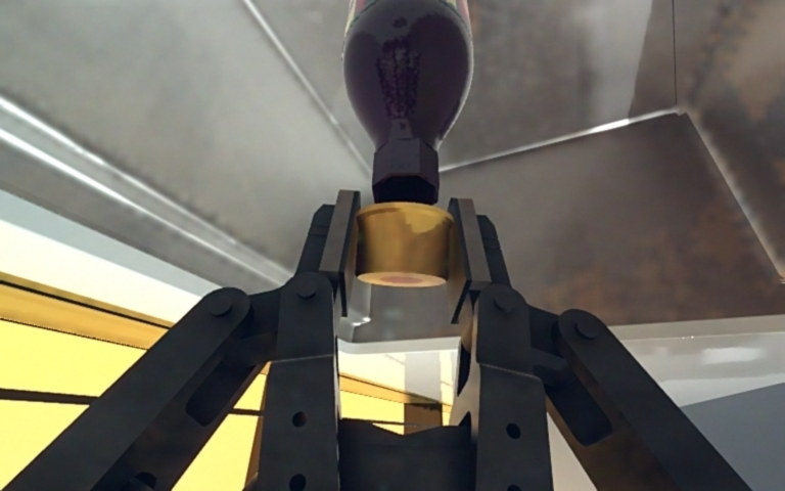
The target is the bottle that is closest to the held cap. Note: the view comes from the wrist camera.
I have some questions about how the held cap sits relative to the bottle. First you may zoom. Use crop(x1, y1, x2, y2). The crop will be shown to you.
crop(250, 70, 500, 320)
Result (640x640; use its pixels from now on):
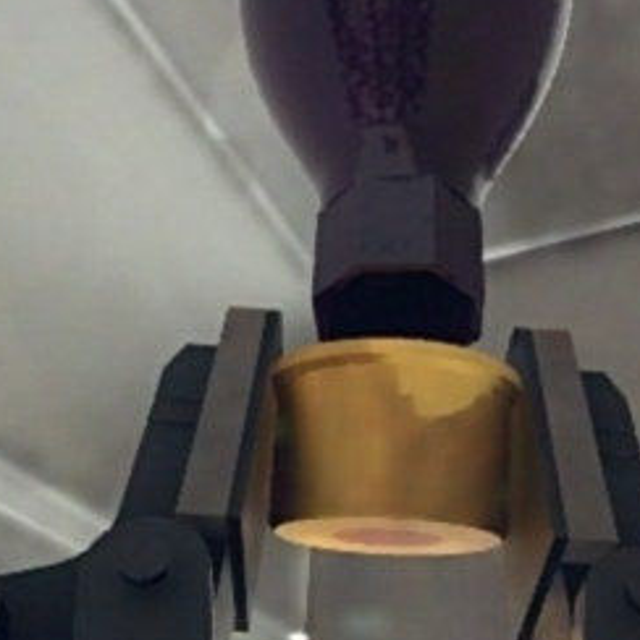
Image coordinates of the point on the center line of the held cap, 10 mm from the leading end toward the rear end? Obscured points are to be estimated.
[390, 460]
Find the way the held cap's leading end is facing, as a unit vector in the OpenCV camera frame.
[0.05, -0.97, 0.25]
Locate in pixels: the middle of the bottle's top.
[398, 319]
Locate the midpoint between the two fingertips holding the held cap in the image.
[392, 400]
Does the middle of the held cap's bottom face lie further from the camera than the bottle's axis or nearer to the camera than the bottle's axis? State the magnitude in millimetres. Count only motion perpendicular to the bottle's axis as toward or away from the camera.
Nearer, 5.9 mm
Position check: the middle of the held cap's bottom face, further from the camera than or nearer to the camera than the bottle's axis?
Nearer
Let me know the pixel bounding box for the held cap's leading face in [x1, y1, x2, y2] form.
[268, 338, 522, 423]
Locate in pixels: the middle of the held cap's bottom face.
[394, 386]
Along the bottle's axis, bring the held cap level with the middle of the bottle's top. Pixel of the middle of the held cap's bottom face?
[395, 293]
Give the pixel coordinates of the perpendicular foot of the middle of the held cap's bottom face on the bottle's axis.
[397, 410]
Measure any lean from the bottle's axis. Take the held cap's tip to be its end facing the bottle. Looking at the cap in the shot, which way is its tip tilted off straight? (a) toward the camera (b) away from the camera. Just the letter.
a
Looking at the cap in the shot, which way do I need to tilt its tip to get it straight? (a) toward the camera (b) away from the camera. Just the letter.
b
